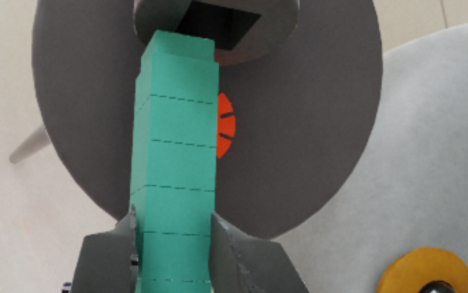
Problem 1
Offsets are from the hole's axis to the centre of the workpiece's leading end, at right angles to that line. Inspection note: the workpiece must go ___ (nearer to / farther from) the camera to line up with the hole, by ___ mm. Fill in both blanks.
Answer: Nearer to, 4 mm

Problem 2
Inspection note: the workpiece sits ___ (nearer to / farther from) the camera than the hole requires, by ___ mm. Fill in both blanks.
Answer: Farther from, 4 mm

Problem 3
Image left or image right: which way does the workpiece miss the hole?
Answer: Image left

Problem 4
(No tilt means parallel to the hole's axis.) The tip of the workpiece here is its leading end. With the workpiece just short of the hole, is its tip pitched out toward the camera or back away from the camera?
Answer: Out toward the camera

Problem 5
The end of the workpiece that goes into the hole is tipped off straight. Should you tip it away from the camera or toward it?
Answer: away

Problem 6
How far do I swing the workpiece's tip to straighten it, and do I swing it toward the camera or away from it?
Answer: 2°, away from the camera

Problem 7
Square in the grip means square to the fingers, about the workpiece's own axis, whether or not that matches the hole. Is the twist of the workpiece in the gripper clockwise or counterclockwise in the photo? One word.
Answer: clockwise
